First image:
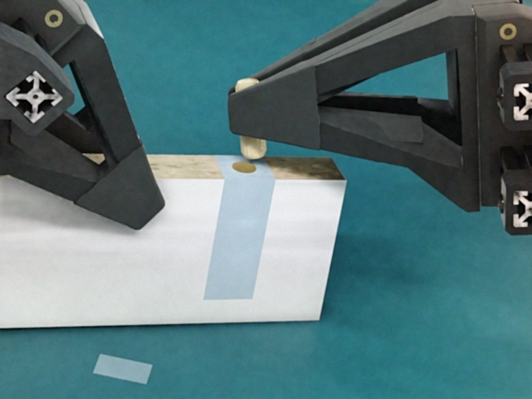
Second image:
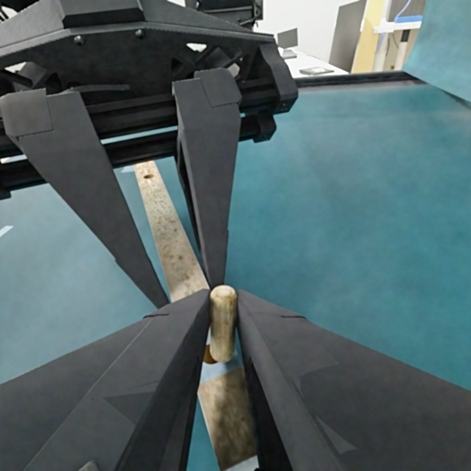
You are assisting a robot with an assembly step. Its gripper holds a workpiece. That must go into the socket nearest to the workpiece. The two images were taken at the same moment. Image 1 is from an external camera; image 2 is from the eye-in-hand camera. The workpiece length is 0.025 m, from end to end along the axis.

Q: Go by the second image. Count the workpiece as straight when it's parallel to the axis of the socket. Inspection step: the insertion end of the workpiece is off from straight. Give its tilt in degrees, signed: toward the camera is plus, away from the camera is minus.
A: 12°
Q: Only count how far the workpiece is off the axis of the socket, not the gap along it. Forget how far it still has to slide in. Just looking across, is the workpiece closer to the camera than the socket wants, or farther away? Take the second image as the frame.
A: closer
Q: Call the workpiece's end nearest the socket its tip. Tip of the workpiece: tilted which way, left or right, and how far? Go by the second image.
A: 8° to the left
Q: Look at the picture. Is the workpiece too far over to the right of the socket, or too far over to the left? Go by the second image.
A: right
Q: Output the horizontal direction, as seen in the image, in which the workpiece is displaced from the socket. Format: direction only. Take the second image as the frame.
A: right
